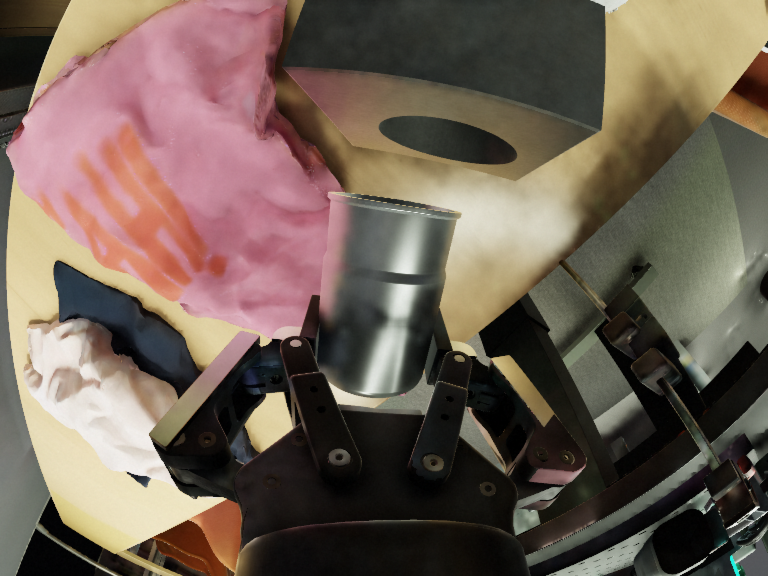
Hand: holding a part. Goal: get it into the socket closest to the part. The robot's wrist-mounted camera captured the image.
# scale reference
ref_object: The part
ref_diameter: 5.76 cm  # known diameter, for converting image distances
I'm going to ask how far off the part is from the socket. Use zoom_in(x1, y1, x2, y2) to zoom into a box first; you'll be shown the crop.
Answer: zoom_in(240, 30, 660, 450)
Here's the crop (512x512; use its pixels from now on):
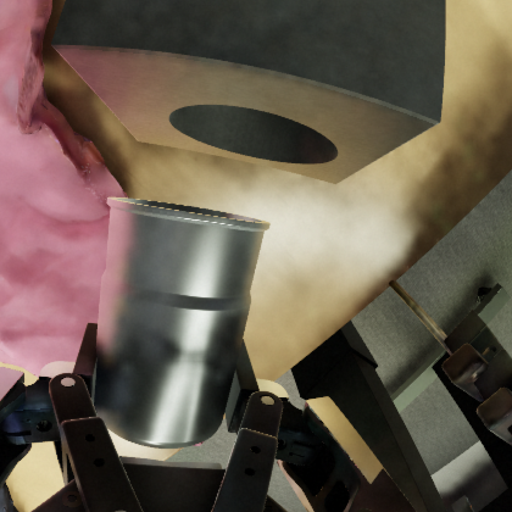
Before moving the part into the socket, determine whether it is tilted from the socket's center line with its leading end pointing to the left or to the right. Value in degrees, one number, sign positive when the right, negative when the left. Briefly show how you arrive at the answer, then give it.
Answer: Leading end at (189, 208)
50 mm back along its center line: (168, 341)
If it were straight, that would be at (159, 344)
The difference has a component of 7.0 px to the right
At about 2.69 px/mm, that's 7.0 / 2.69 = 2.6 mm
Its back end leans asin(2.6 / 50) = 3° that way, so its leading end points to the left
Final answer: -3
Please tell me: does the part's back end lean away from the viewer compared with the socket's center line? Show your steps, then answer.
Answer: If it were straight, the part would be seen about 85° from end-on
It's seen about 92° from end-on
Its back end leans 92 - 85 = 7° away from the viewer, so its leading end points toward the viewer
Final answer: Yes
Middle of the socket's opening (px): (253, 137)
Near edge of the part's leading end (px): (183, 211)
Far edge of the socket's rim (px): (245, 155)
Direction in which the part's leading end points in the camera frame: [0.15, -0.95, -0.29]
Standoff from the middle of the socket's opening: 30.7 mm
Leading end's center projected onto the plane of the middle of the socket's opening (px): (207, 126)
